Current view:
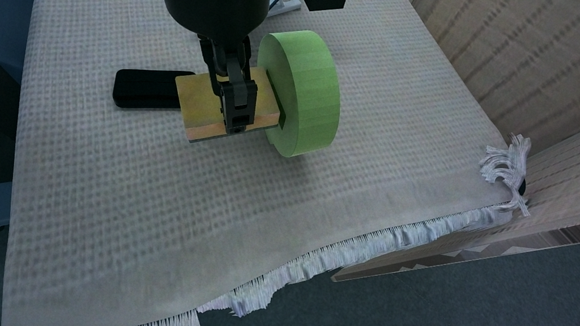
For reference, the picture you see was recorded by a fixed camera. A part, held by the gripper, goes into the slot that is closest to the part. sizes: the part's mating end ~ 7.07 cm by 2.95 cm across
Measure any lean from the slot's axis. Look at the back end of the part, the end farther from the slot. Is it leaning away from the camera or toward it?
Away
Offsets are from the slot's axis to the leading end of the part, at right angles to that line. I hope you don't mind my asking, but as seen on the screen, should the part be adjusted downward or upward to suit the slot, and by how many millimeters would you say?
Downward, 4 mm
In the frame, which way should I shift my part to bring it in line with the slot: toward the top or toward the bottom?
bottom
